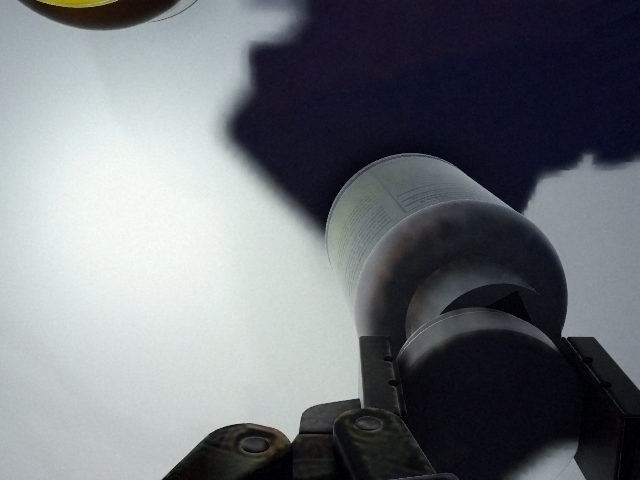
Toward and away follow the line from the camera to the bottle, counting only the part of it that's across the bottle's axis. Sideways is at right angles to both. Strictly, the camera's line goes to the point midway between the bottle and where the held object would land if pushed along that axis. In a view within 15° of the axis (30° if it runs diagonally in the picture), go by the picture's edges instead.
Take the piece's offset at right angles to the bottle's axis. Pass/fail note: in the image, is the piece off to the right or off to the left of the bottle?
Off to the left

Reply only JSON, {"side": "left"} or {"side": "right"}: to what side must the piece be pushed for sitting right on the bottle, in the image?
{"side": "right"}

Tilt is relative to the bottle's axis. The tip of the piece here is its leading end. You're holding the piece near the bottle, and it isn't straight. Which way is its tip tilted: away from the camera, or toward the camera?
away

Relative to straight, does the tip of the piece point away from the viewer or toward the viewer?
away

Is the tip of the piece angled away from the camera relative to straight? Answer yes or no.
yes

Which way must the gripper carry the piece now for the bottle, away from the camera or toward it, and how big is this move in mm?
Toward the camera, 1.1 mm.

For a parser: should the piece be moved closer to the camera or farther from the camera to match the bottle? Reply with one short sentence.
It should be moved closer to the camera.

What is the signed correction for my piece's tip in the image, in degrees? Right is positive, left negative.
-4°
